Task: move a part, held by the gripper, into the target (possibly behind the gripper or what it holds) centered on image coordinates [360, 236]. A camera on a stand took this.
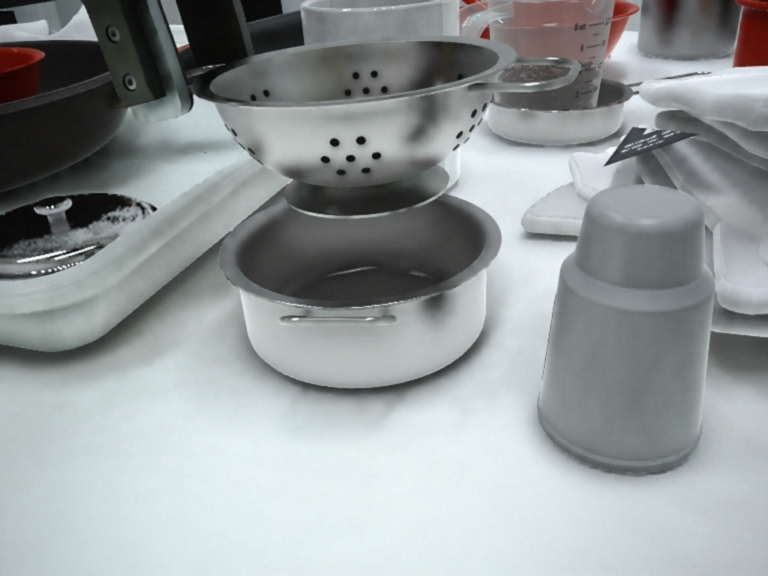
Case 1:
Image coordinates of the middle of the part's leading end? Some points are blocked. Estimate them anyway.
[366, 185]

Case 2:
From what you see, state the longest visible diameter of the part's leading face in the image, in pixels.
165 px

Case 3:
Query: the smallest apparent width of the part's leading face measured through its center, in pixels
57 px

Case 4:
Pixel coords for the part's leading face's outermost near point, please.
[369, 217]

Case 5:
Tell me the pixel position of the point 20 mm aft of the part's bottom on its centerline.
[360, 127]

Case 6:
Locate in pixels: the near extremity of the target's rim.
[364, 299]

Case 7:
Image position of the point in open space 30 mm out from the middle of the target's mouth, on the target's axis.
[353, 155]

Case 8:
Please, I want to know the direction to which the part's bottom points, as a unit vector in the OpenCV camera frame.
[0.08, 0.88, 0.48]

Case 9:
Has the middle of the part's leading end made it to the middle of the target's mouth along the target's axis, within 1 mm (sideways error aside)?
no

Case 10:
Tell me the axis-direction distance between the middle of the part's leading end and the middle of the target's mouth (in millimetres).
20 mm

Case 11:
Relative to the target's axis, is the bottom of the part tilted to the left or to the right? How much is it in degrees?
right, 1°

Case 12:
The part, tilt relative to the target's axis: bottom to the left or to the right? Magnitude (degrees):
right, 1°

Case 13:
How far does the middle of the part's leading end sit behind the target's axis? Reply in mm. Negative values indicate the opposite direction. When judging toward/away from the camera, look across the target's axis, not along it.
-3

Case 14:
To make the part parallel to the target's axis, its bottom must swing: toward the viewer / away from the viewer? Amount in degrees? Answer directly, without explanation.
0°
